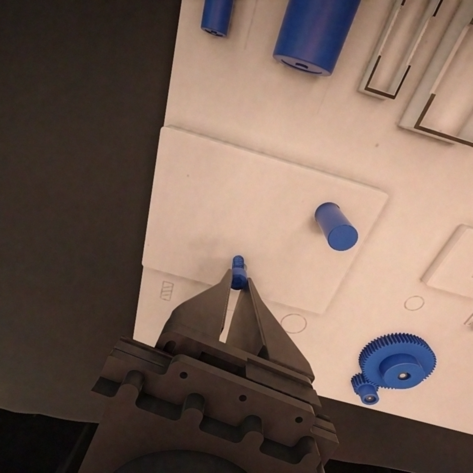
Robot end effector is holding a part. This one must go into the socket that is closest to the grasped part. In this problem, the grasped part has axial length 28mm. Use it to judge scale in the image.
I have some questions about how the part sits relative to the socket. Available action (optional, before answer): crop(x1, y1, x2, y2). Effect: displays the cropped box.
crop(180, 210, 280, 310)
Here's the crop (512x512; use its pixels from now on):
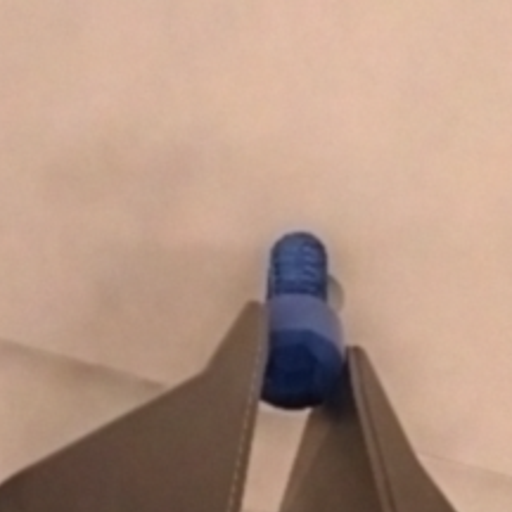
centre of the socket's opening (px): (313, 297)
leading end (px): (299, 256)
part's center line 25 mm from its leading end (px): (294, 355)
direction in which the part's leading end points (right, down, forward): [0.03, -0.42, 0.90]
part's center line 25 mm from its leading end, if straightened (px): (286, 357)
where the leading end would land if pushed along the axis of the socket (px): (300, 249)
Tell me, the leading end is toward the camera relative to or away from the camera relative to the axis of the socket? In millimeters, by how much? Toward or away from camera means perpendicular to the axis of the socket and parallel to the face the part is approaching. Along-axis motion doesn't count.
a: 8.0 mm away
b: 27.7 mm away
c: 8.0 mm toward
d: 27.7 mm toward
c
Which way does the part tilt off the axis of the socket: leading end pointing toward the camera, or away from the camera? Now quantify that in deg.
away, 1°
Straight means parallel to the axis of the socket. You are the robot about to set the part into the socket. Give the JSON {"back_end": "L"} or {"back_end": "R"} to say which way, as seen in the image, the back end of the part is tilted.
{"back_end": "R"}
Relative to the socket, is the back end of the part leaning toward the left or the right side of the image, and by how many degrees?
Toward the right side, 2 degrees
